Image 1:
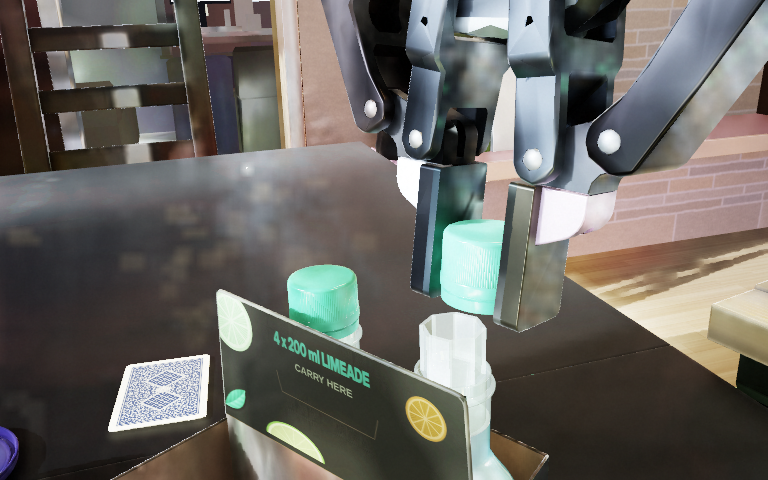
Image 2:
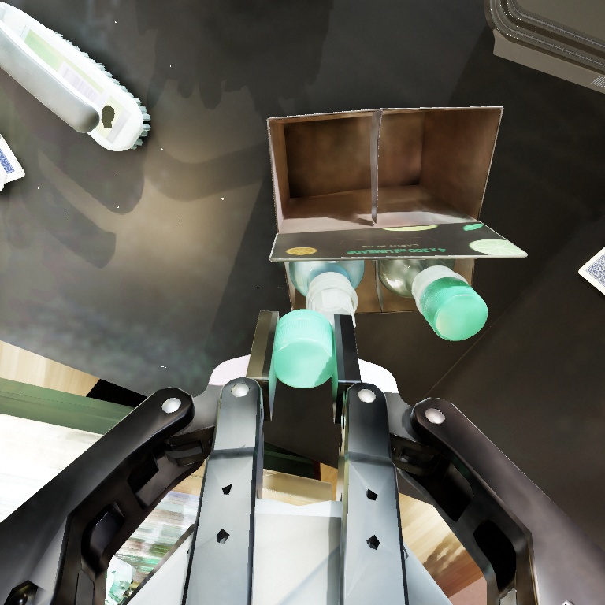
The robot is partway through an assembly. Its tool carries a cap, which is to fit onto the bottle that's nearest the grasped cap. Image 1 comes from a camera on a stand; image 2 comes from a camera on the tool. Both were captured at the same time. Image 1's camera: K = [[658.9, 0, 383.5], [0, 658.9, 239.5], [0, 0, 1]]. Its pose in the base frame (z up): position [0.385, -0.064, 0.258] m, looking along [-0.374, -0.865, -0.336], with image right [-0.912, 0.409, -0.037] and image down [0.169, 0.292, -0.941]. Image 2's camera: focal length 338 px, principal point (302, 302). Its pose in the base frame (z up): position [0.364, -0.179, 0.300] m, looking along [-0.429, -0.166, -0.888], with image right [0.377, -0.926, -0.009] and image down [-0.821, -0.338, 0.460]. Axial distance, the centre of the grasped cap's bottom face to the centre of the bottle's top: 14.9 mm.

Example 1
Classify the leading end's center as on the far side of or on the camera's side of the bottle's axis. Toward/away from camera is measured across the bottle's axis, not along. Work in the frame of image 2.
camera's side

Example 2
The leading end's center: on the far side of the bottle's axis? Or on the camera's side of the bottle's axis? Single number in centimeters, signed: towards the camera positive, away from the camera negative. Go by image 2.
0.44

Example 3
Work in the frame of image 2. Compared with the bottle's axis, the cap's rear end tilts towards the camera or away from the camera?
away

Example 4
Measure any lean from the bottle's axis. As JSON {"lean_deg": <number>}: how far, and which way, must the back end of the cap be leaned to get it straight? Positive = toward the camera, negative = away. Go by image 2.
{"lean_deg": 4}

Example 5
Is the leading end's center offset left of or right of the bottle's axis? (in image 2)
left

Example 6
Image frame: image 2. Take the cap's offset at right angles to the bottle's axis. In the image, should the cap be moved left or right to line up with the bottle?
Right
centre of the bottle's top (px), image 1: (452, 326)
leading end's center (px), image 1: (484, 297)
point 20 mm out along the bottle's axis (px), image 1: (452, 265)
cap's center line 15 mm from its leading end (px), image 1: (487, 246)
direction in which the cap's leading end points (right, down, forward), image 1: [-0.01, 0.96, 0.29]
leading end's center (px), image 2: (303, 333)
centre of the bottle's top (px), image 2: (334, 322)
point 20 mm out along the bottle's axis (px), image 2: (338, 347)
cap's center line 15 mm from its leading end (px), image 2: (303, 357)
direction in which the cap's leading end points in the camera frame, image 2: [0.01, -0.52, 0.86]
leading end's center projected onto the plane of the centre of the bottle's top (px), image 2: (304, 316)
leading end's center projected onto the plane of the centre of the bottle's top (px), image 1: (484, 344)
